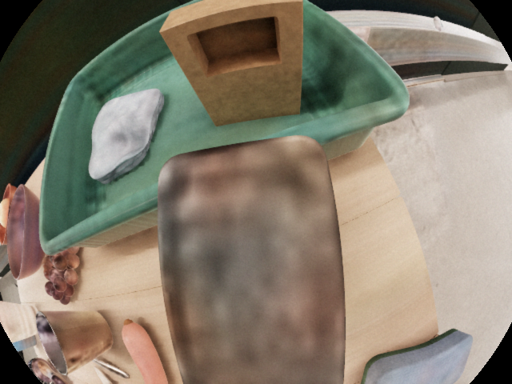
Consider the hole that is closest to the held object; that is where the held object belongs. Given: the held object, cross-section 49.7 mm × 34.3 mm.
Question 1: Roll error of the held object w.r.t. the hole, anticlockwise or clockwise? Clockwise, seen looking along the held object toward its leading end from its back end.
Clockwise
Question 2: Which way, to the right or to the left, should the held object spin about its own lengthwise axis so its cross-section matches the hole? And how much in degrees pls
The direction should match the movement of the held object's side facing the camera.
Left, 2°
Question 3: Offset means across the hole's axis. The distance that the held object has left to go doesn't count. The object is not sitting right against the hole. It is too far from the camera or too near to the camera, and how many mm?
Too near to the camera, by 4.4 mm.
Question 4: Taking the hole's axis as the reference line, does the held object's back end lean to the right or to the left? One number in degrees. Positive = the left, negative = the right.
-1
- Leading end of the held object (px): (244, 163)
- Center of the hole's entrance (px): (237, 48)
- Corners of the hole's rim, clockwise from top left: (185, 35), (278, 16), (282, 63), (206, 77)
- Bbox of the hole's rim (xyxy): [185, 16, 282, 77]
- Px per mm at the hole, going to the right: 1.7
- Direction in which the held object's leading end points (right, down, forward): [-0.10, -0.96, 0.26]
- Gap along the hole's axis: 80.1 mm
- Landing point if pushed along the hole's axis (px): (237, 42)
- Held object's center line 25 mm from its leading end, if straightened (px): (249, 233)
